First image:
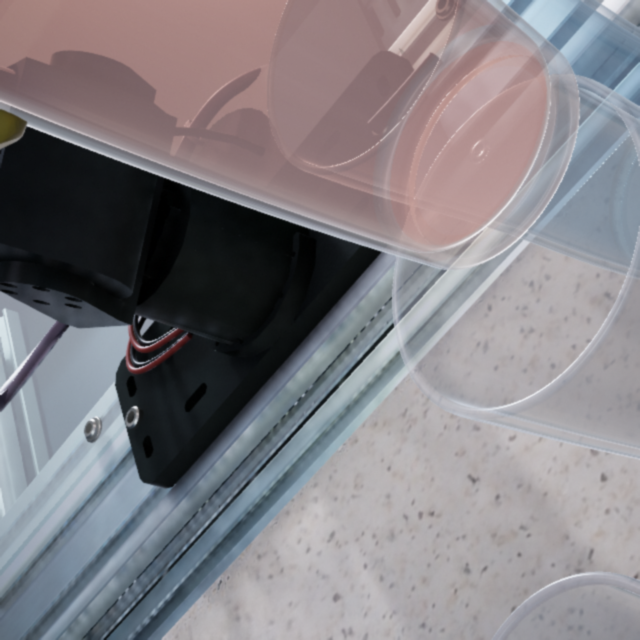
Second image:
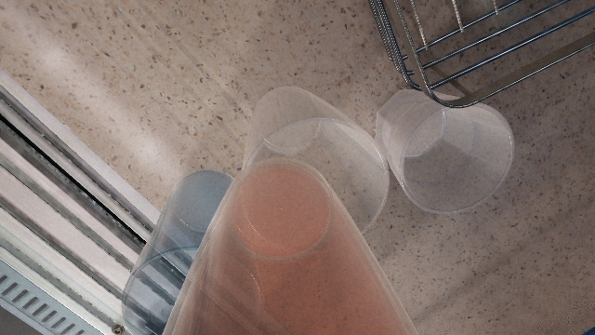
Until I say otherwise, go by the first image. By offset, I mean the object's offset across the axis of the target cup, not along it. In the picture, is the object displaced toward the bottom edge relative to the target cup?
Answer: No

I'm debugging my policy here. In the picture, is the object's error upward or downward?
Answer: Upward

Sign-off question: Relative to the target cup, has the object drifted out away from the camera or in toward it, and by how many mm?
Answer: Out away from the camera, 14.5 mm

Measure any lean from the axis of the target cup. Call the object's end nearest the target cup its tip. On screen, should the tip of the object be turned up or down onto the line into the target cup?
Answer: up

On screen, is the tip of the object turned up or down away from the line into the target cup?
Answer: down

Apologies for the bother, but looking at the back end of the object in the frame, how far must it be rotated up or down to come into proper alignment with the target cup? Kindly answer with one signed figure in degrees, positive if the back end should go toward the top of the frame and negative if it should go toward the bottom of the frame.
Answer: -4°
